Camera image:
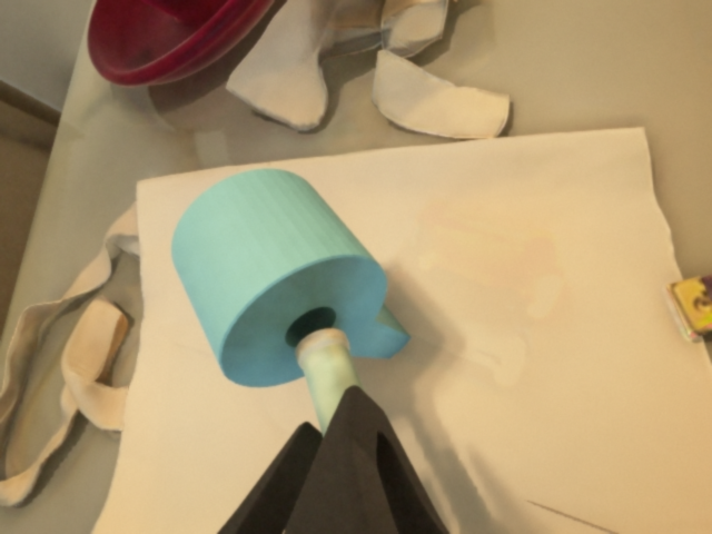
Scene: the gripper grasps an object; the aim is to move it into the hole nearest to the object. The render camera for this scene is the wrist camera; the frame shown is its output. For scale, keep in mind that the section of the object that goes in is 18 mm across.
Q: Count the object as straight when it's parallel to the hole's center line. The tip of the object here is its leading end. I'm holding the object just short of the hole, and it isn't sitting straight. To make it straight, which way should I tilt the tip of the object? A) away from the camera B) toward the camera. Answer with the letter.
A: B

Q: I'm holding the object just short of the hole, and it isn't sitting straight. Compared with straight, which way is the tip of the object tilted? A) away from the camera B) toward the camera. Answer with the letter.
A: A

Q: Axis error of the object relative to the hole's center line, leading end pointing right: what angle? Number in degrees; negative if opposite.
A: 12

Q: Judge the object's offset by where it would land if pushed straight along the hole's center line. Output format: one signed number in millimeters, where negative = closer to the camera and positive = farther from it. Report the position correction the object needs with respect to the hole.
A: -6.1

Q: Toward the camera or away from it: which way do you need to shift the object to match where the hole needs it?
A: Toward

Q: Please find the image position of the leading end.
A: (320, 343)

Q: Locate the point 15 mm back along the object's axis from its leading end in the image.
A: (333, 382)

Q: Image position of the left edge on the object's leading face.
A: (295, 354)

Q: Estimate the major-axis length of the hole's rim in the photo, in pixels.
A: 58

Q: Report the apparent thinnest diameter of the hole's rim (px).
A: 29

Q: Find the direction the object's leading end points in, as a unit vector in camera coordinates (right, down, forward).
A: [-0.33, -0.70, 0.63]

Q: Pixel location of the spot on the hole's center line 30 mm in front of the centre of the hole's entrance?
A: (359, 402)

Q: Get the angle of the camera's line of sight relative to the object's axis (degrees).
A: 58

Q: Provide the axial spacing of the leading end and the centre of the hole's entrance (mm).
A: 3.6

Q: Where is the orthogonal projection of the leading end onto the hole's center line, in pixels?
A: (316, 335)

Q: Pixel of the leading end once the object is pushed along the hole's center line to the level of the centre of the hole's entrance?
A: (315, 335)

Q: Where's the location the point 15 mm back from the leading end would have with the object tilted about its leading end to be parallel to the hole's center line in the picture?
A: (342, 378)

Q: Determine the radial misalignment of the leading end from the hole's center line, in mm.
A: 6.1
